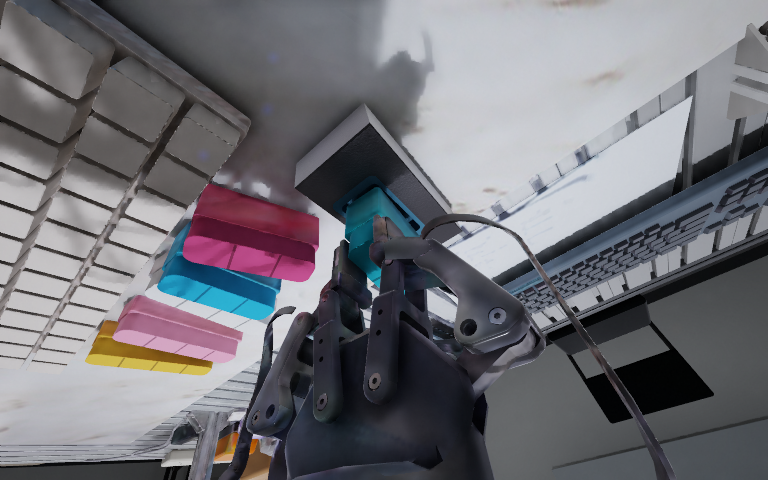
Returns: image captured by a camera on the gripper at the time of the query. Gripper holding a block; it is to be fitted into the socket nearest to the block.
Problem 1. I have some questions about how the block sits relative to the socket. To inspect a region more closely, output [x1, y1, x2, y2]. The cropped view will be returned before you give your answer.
[320, 130, 450, 260]
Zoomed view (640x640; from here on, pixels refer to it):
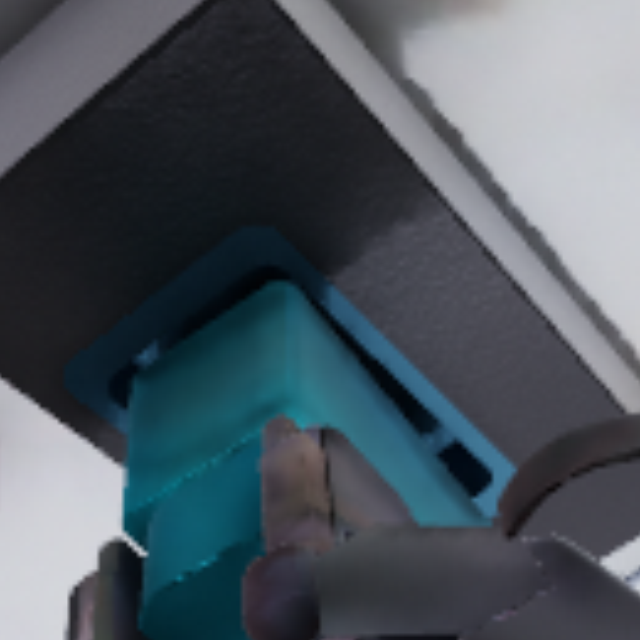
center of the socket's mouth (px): (312, 437)
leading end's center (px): (321, 461)
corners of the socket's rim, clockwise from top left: (96, 387), (269, 255), (501, 480), (345, 581)
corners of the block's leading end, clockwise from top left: (121, 381), (285, 271), (502, 534), (350, 618)
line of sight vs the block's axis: 35.6 degrees
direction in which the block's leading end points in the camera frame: [-0.04, -0.63, 0.78]
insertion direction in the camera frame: [-0.17, -0.71, 0.68]
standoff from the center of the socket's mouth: 7.0 mm
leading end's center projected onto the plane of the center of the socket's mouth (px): (314, 434)
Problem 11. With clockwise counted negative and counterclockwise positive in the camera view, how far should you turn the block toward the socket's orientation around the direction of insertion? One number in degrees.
+2.7°
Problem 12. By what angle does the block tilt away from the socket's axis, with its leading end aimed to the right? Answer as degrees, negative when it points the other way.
+5.7
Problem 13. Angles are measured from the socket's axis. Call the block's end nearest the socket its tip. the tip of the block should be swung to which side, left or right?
left
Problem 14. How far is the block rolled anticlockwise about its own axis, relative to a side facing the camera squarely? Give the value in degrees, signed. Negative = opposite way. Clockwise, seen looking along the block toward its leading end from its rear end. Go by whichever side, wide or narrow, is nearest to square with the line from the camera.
+32.1
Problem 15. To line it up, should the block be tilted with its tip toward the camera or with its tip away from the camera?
Tilt it 8.6° with its tip toward the camera.
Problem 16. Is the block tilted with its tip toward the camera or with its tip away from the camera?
It's tilted 8.6° with its tip away from the camera.
